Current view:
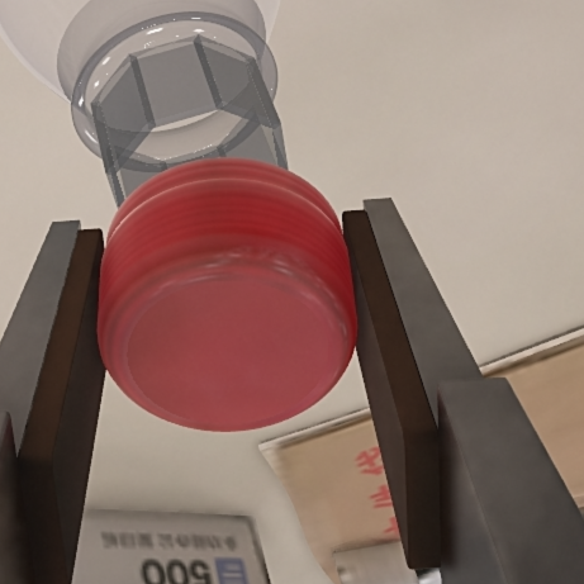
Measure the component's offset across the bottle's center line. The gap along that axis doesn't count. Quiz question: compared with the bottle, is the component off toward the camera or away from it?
Away from it
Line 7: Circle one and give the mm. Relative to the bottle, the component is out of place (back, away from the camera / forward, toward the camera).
Back, away from the camera, 2.8 mm
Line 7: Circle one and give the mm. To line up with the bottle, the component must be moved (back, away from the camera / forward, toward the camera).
Forward, toward the camera, 2.8 mm
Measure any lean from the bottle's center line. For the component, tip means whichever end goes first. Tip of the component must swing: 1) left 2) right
1
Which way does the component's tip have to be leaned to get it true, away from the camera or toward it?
Toward
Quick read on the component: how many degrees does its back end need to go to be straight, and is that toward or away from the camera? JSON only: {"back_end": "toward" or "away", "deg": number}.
{"back_end": "away", "deg": 13}
